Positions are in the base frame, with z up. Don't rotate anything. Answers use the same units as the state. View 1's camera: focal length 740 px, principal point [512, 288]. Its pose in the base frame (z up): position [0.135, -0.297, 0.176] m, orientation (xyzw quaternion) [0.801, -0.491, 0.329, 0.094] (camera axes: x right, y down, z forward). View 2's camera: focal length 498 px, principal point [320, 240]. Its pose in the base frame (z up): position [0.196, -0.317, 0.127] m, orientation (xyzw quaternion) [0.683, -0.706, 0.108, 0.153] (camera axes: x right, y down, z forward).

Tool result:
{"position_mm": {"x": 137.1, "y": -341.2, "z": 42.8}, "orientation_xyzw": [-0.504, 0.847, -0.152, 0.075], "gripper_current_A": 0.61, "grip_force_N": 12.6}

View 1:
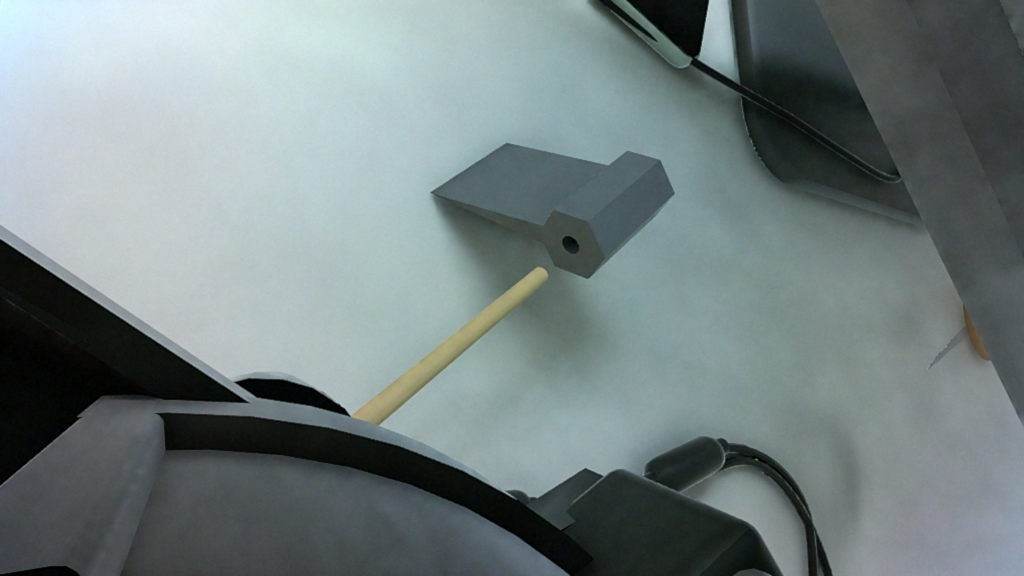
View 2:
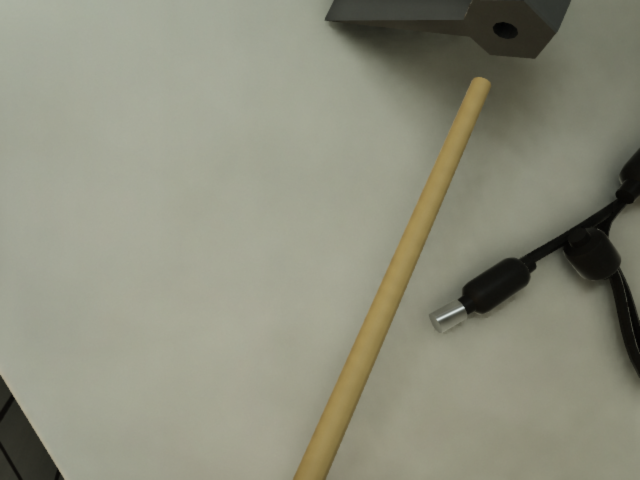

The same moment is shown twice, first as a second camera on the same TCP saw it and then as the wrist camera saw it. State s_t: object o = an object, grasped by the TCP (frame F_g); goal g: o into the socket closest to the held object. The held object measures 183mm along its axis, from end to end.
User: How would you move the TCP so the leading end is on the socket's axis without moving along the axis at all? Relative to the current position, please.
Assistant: {"x": 0.9, "y": 1.7, "z": 3.4}

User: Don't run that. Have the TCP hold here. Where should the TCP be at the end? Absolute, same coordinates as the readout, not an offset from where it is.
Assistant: {"x": 137.1, "y": -341.2, "z": 42.8}
